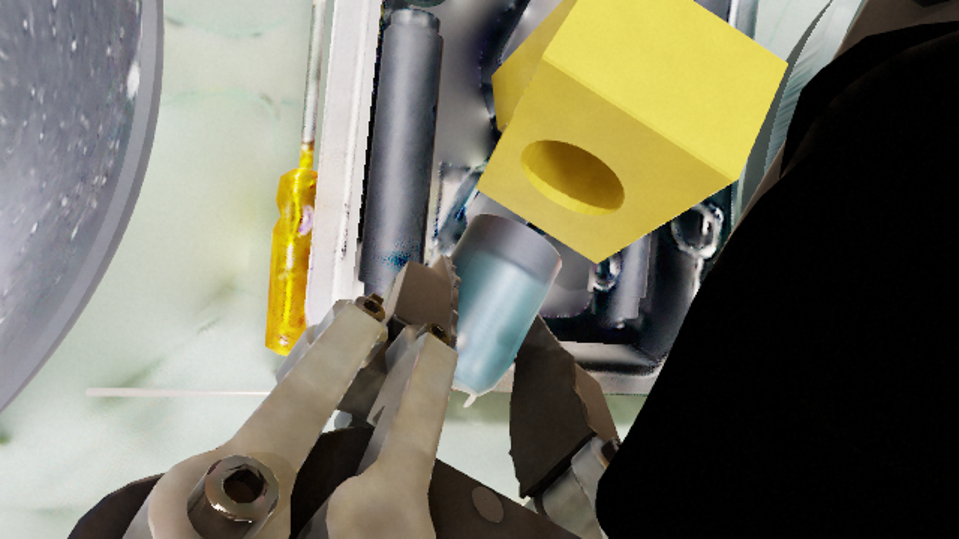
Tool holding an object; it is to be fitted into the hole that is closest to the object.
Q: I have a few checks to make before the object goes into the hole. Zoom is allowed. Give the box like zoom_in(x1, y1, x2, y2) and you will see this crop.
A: zoom_in(410, 0, 770, 360)
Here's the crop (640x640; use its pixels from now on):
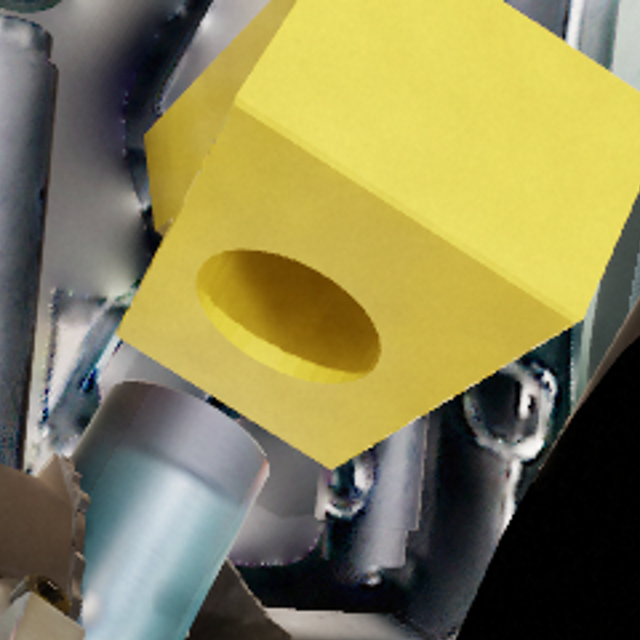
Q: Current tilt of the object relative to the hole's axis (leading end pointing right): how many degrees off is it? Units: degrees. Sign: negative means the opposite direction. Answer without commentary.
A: -0.9
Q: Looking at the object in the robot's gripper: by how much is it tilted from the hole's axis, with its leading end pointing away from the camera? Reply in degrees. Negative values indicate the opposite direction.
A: -1.3
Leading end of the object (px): (188, 432)
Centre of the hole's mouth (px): (285, 320)
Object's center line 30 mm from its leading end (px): (102, 588)
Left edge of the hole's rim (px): (197, 272)
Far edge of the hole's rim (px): (259, 362)
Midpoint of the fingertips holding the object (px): (130, 514)
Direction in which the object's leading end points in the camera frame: [0.47, -0.83, 0.29]
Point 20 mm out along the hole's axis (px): (234, 411)
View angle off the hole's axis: 58.8 deg
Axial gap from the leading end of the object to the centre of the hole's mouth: 27.4 mm
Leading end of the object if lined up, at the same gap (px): (214, 446)
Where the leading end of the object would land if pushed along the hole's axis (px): (260, 307)
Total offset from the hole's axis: 4.9 mm
